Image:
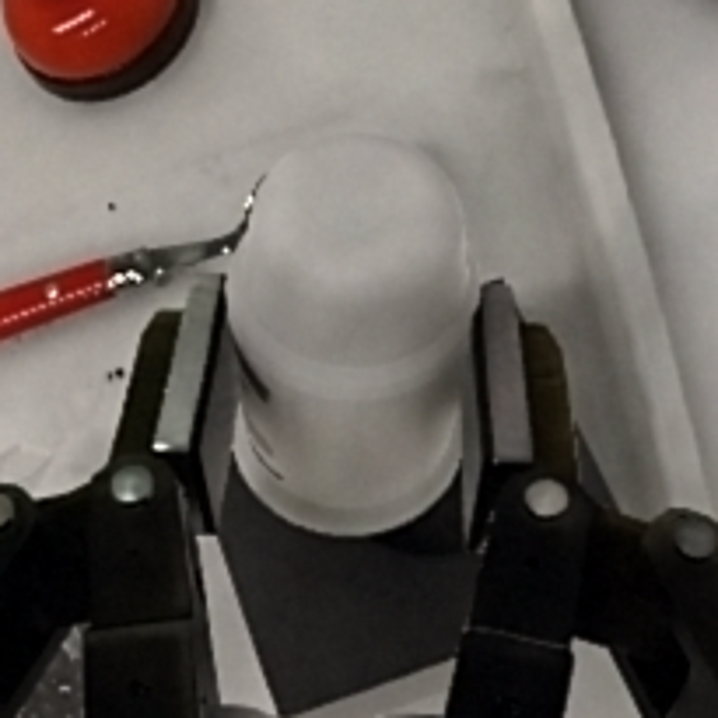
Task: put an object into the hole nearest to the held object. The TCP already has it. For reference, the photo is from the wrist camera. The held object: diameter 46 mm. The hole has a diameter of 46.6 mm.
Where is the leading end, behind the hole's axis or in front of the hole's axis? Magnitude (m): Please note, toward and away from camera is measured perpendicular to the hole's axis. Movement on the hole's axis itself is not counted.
0.0071 m in front
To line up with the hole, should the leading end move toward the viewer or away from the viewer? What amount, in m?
0.0071 m away
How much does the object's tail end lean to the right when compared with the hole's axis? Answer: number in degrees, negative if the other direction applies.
0
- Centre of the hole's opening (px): [429, 457]
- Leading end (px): [348, 424]
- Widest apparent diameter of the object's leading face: 234 px
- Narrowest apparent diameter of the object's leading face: 209 px
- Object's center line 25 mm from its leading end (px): [350, 361]
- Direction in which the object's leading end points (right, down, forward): [-0.05, 0.45, 0.89]
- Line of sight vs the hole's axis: 24°
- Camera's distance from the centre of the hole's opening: 21.8 cm
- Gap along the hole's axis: 0.0273 m
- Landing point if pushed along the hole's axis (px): [347, 478]
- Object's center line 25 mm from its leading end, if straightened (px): [349, 362]
